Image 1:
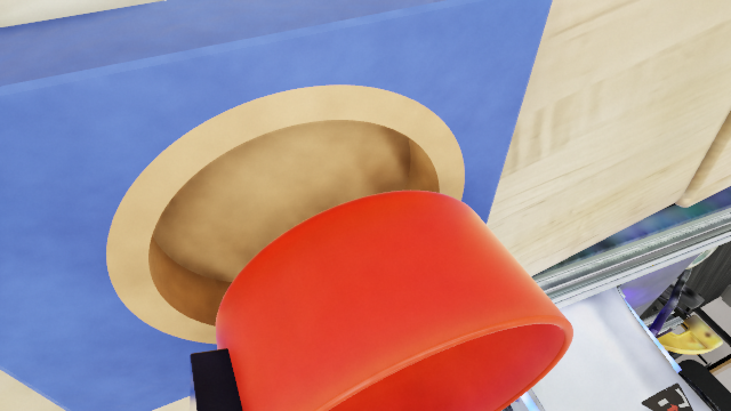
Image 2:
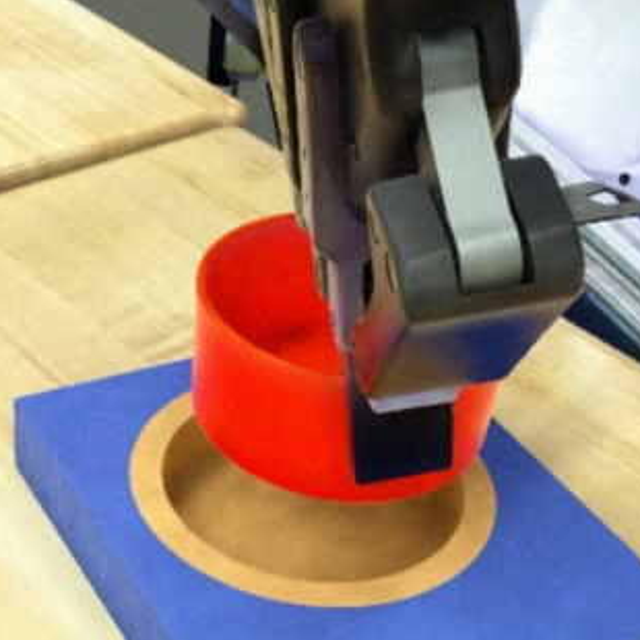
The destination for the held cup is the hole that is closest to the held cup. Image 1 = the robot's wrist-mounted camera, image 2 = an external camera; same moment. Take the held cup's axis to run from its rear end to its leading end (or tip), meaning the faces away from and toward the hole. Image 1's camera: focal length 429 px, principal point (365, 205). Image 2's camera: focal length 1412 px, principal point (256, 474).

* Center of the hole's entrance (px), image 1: (310, 244)
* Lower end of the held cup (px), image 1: (357, 287)
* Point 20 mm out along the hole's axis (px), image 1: (337, 310)
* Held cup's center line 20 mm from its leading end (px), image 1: (389, 358)
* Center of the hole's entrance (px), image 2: (313, 477)
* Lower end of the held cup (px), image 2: (337, 413)
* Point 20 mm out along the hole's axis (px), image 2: (323, 410)
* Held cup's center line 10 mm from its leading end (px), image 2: (343, 380)
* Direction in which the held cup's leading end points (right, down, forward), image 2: [-0.10, 0.77, 0.63]
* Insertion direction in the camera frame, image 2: [-0.09, 0.77, 0.63]
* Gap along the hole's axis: 10 mm
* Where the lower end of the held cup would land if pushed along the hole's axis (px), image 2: (331, 447)
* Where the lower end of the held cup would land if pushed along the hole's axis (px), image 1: (343, 257)

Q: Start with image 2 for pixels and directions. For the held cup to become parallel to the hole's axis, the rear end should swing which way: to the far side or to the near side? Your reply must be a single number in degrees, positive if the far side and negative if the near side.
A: 0

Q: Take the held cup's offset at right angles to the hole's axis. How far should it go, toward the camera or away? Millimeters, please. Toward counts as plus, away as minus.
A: +13 mm

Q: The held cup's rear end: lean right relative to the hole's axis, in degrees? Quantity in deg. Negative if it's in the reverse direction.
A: 0

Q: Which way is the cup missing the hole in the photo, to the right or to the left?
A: It's missing it to the right.

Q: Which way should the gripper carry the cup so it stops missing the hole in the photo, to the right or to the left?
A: It should carry it to the left.
